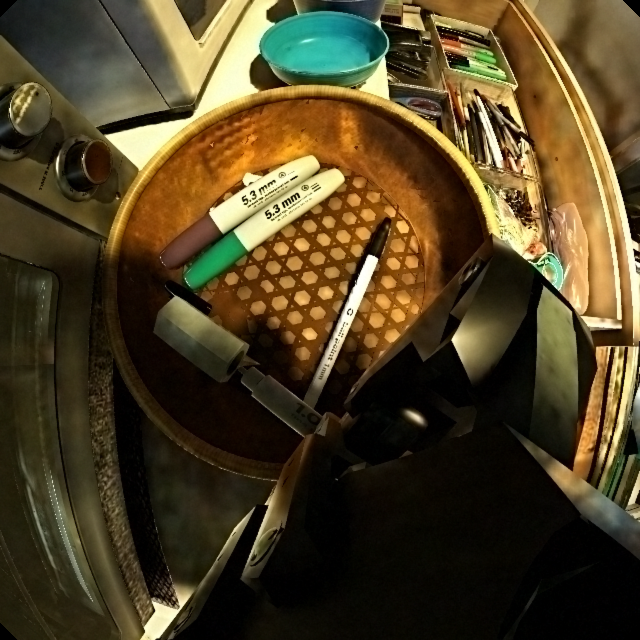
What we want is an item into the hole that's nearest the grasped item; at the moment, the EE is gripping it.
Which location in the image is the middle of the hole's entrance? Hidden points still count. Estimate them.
(235, 363)
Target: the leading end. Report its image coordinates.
(239, 367)
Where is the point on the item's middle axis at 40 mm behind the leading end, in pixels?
(307, 423)
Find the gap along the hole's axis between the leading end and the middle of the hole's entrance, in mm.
3 mm
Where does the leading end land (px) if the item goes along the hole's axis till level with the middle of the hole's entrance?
(233, 363)
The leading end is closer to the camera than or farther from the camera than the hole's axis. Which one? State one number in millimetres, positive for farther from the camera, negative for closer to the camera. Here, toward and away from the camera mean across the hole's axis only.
-2
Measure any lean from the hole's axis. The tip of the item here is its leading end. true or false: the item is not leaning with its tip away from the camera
false
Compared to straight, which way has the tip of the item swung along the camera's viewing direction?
Away from the camera
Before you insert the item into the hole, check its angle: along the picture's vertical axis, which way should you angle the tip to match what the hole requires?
Down
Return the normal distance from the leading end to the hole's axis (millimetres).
2 mm
